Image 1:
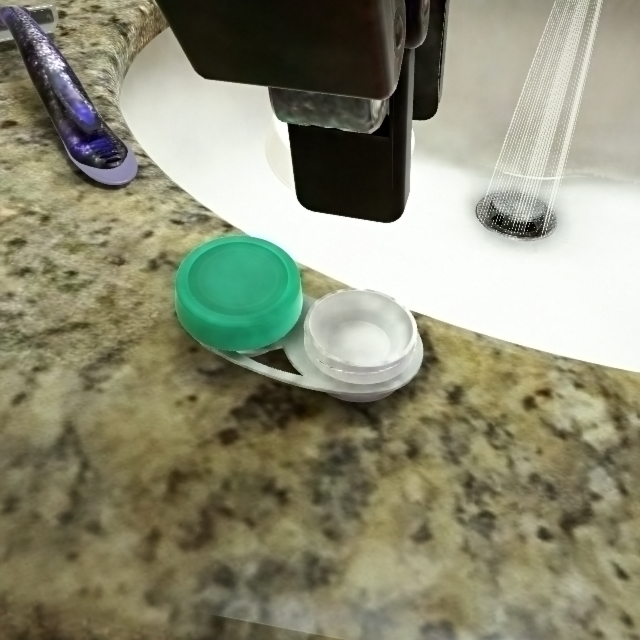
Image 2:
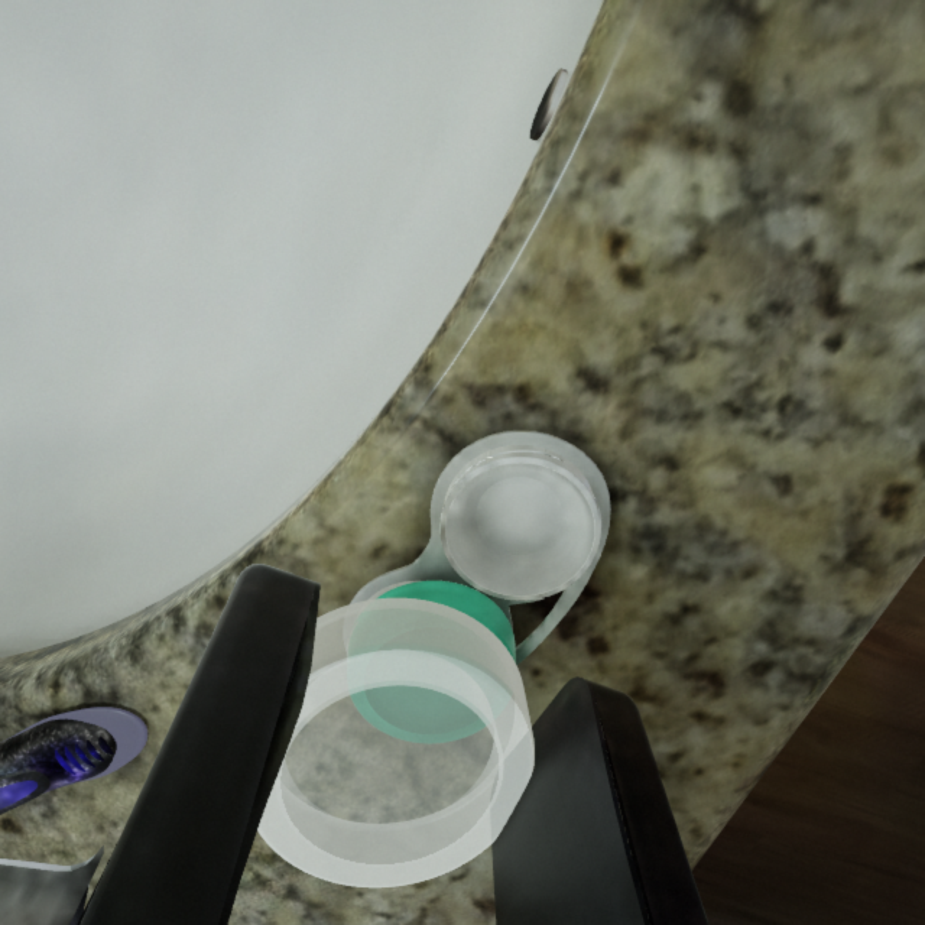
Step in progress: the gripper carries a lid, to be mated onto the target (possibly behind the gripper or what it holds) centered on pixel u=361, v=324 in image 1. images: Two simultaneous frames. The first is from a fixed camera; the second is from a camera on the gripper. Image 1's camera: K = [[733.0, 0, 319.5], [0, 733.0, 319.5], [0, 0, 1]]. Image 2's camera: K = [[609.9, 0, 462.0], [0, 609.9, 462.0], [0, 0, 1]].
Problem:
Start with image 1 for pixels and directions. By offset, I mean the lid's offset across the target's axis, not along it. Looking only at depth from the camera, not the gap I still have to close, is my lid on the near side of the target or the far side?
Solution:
It's on the far side.
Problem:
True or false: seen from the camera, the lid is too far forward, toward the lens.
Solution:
False
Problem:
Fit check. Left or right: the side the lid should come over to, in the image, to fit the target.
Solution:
Right
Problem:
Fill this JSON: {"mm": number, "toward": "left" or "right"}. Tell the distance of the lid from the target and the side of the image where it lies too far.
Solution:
{"mm": 10, "toward": "left"}
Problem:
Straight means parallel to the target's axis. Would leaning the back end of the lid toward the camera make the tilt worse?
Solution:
Yes
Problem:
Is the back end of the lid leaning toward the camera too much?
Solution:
Yes
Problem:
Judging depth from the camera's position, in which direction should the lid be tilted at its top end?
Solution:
Away from the camera's position
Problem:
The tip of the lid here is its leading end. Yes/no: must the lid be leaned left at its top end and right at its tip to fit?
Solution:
yes
